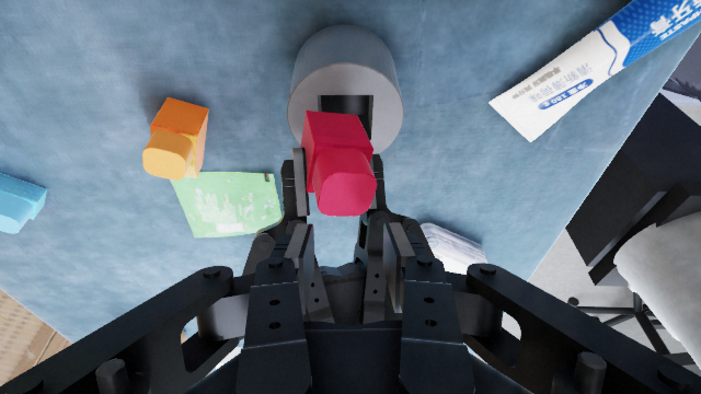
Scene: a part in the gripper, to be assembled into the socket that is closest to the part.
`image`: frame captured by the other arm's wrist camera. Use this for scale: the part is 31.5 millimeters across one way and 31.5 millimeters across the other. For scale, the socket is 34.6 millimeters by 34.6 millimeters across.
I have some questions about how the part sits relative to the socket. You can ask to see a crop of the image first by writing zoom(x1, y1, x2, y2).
zoom(260, 20, 440, 200)
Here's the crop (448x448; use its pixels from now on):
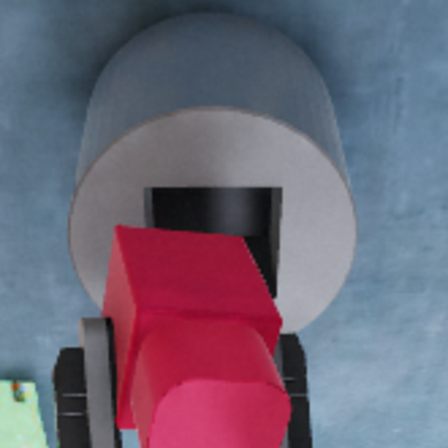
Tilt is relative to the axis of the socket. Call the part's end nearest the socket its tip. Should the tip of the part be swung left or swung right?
It should be swung right.
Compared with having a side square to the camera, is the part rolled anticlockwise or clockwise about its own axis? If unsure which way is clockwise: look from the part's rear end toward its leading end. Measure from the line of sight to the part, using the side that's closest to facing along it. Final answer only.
Clockwise
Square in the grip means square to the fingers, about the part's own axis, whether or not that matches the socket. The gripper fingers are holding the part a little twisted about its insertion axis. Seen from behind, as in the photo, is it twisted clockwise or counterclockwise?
Clockwise
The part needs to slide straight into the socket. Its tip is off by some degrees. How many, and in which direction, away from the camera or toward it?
6 degrees, away from the camera.
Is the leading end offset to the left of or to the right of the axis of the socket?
Left
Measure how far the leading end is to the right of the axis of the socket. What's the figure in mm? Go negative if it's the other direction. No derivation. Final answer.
-11.0
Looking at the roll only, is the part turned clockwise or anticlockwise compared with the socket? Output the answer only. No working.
Clockwise
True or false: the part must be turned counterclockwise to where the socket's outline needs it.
True
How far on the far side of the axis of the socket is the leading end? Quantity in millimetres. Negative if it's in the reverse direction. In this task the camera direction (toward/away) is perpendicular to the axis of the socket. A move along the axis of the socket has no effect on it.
-0.3
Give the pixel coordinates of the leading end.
(169, 288)
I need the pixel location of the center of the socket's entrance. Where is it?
(213, 246)
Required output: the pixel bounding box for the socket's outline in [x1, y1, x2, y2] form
[142, 186, 283, 300]
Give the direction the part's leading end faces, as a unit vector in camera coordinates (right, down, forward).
[-0.21, -0.63, 0.74]
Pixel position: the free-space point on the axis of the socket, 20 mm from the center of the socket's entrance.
(214, 292)
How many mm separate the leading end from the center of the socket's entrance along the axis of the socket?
18.7 mm
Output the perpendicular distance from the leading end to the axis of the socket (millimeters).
11.0 mm
